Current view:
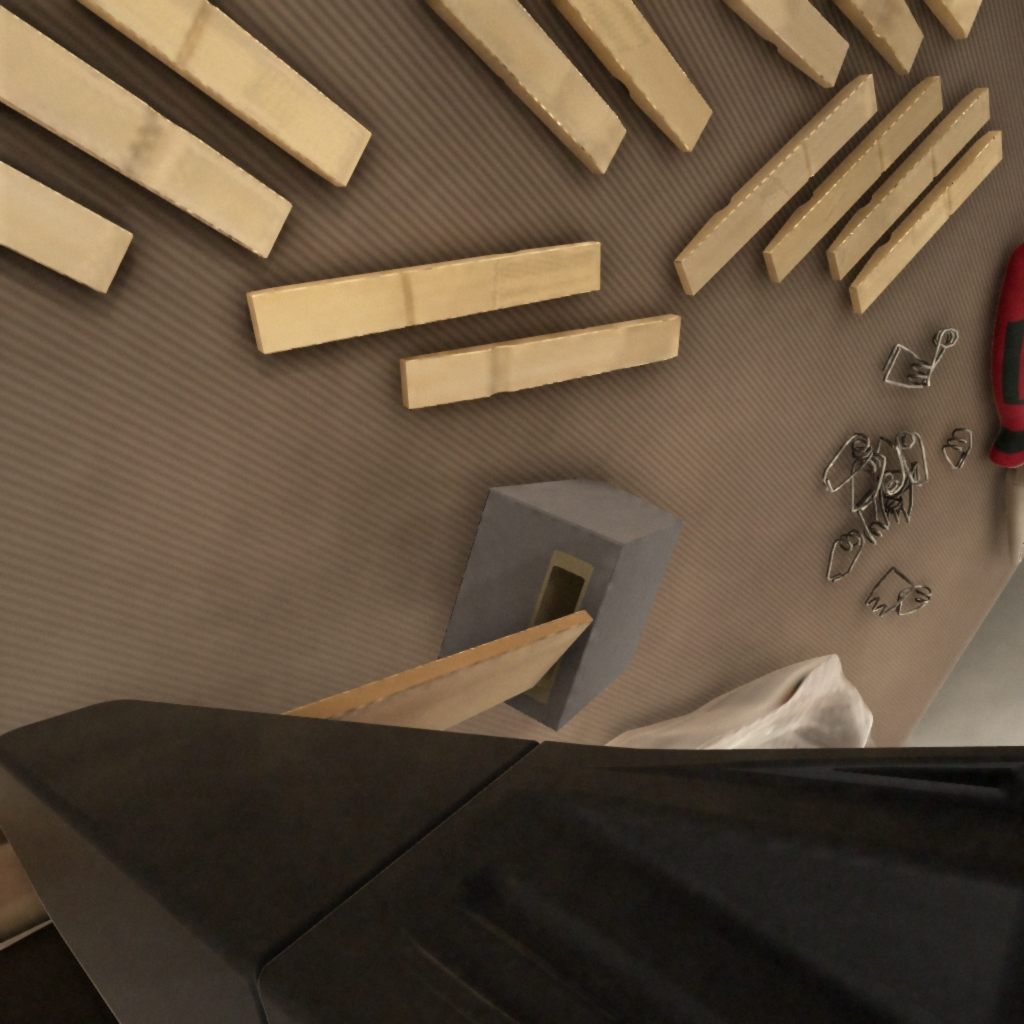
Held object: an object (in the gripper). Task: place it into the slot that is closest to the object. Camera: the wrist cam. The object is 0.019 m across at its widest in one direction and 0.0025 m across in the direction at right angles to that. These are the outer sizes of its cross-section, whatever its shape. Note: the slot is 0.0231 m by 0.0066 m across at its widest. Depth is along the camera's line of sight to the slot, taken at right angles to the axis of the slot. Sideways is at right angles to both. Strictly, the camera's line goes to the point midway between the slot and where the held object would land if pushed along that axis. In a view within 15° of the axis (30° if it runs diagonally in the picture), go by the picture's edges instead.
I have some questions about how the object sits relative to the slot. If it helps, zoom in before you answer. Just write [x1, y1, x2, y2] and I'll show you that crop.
[350, 500, 700, 850]
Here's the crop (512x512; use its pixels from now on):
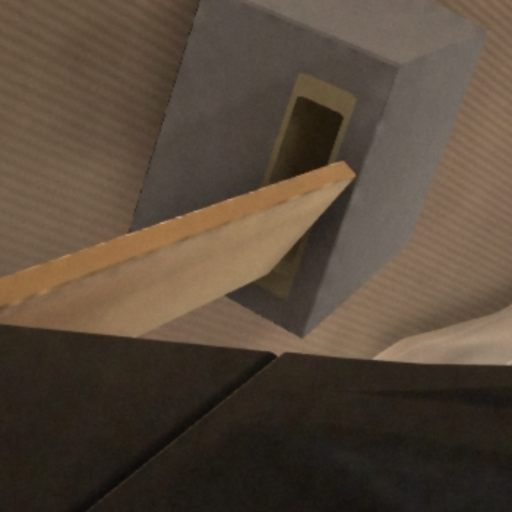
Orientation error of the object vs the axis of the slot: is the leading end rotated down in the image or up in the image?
Down
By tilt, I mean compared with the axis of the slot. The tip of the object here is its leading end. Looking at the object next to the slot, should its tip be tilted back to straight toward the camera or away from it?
Its tip should be tilted back away from the camera.
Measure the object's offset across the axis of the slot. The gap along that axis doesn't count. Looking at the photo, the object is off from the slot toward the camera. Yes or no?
Yes
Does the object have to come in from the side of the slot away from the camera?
No
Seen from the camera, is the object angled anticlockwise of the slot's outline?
No
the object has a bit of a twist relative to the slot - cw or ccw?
cw
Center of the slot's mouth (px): x=292, y=187
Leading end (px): x=303, y=218
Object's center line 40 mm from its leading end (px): x=94, y=306
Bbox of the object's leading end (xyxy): [253, 159, 357, 275]
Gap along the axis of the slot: 3 mm
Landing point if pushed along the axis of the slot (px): x=314, y=212
